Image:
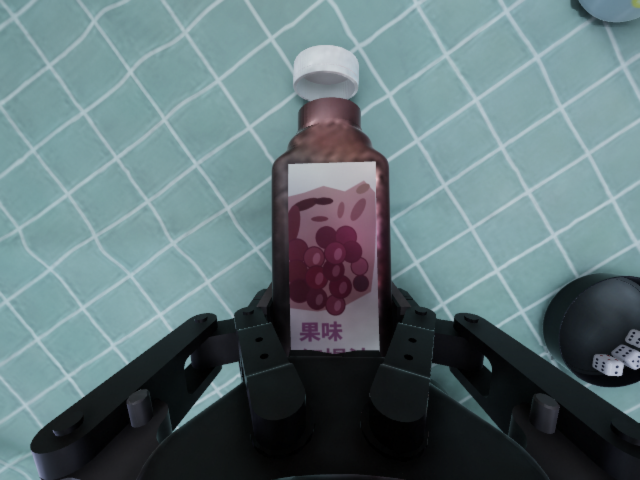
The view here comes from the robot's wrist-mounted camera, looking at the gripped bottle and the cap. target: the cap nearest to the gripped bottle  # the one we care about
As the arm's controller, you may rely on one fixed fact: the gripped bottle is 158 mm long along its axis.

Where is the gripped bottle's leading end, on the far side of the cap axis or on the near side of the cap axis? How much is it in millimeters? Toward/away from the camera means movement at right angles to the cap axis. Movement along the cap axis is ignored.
near side, 16.3 mm
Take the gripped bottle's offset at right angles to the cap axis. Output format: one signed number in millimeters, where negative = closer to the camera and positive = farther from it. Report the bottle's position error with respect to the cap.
-16.3
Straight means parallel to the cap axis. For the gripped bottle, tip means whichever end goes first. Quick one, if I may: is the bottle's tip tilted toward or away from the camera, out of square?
Away
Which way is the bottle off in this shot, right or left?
It's off to the right.
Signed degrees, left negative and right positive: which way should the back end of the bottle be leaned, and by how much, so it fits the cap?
-2.9°
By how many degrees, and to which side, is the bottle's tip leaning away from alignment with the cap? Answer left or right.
2.9 degrees, left
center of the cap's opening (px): [325, 89]
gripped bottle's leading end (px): [329, 116]
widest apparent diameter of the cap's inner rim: 58 px
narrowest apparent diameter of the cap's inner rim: 29 px
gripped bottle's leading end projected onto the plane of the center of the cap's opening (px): [330, 74]
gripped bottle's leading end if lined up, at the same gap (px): [324, 126]
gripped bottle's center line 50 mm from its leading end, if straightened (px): [326, 204]
